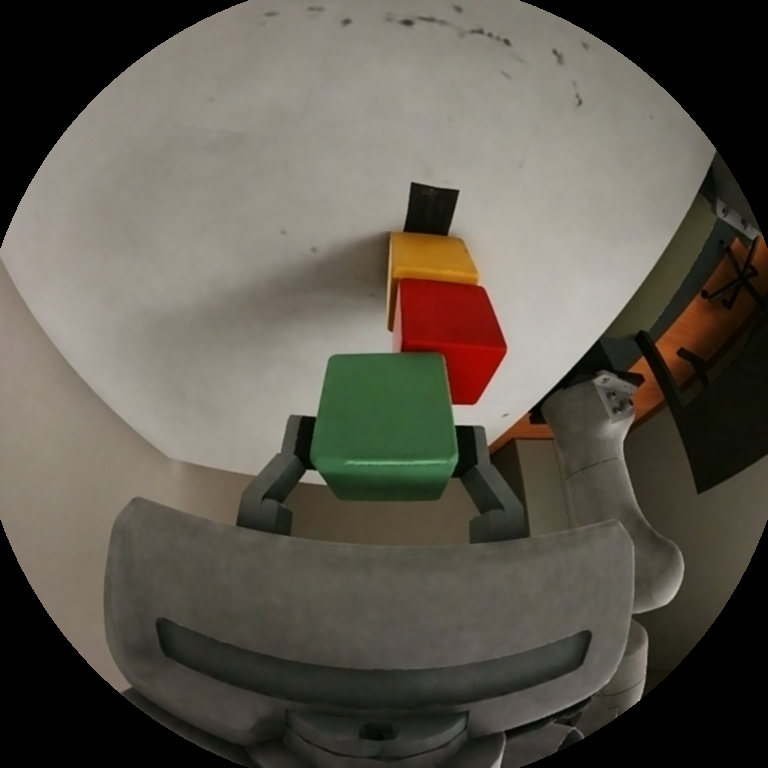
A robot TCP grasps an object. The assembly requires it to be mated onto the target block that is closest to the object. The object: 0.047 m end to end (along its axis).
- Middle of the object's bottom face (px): (388, 387)
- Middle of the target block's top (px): (446, 379)
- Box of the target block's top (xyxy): [392, 341, 510, 406]
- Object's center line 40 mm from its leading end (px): (386, 468)
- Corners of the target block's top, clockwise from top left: (401, 341), (510, 349), (476, 406), (392, 404)
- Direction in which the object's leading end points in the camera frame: [0.02, -0.78, 0.63]
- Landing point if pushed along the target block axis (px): (388, 383)
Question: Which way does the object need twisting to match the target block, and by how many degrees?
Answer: Clockwise, 6°
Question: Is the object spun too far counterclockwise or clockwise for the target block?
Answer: Counterclockwise
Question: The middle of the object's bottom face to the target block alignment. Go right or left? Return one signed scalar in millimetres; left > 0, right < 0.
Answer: -27.2
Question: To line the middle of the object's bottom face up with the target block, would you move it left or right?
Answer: Right
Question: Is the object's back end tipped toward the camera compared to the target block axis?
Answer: Yes
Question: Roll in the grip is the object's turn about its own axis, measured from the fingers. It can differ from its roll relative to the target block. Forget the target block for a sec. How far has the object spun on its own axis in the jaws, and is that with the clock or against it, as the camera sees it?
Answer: 7 degrees against the clock
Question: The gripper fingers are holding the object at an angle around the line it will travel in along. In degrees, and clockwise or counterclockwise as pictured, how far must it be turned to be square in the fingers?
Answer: 7 degrees, clockwise
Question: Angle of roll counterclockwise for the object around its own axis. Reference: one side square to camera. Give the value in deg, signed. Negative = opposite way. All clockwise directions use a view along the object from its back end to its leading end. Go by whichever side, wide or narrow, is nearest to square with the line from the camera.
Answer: 3
